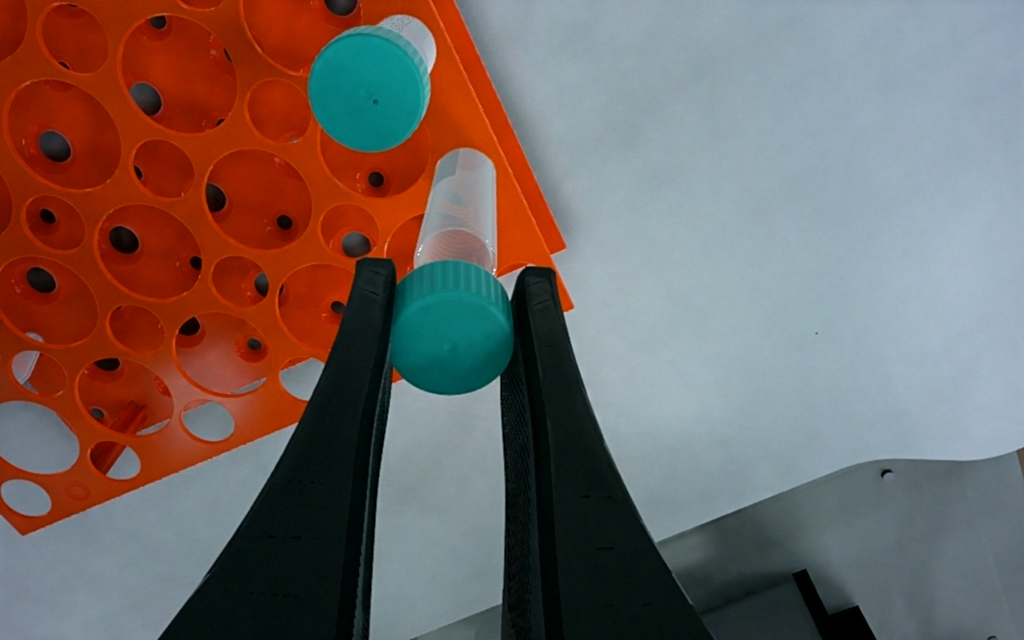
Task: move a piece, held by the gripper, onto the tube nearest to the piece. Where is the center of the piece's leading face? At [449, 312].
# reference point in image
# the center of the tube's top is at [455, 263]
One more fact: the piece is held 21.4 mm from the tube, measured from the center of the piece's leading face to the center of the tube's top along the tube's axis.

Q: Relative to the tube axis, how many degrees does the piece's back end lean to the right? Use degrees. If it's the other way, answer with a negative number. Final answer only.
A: 5
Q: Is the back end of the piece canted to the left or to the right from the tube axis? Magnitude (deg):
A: Right, 5 degrees
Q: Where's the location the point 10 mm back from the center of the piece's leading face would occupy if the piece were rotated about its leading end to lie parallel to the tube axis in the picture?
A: [446, 339]
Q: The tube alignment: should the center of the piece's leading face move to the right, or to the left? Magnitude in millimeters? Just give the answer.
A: Left, 0.2 mm
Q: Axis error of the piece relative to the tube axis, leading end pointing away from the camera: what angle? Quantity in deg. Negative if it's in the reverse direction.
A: -5
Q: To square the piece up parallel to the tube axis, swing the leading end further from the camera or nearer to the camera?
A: Further
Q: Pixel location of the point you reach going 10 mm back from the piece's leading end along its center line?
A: [450, 345]
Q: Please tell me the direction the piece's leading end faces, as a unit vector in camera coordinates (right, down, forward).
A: [-0.08, -0.54, 0.84]
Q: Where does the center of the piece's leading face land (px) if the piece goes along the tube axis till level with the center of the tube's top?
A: [456, 265]
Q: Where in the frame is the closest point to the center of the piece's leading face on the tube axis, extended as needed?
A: [449, 310]
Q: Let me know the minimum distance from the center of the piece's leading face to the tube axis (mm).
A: 0.4 mm
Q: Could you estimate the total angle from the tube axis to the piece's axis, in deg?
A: 7 degrees
